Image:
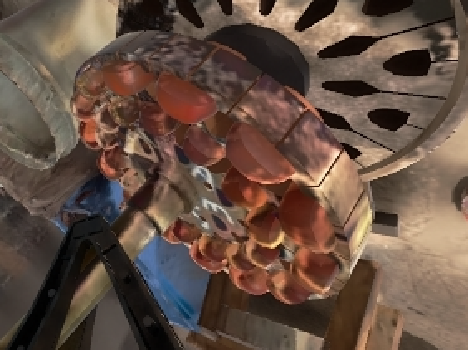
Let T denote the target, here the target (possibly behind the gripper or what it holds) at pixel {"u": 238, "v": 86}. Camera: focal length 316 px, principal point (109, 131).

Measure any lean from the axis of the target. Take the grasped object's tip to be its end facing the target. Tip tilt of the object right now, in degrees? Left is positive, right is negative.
-9°

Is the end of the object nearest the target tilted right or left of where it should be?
right

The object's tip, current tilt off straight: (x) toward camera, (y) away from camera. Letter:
x

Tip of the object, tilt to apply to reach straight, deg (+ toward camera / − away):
-8°

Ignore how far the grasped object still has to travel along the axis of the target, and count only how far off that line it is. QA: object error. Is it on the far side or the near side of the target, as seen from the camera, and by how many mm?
Far side, 10.8 mm
